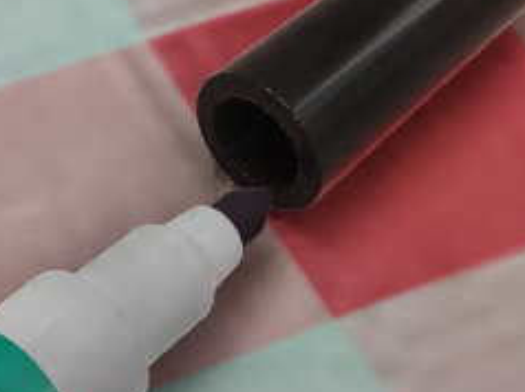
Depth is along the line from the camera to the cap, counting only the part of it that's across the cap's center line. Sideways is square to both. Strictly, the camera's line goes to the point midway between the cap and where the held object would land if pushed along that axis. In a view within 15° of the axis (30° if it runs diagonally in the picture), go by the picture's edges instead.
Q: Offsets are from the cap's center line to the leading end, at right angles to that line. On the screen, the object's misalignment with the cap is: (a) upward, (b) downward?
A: (b) downward

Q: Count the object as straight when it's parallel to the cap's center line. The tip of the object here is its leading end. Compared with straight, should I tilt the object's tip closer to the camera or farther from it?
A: Closer to the camera.
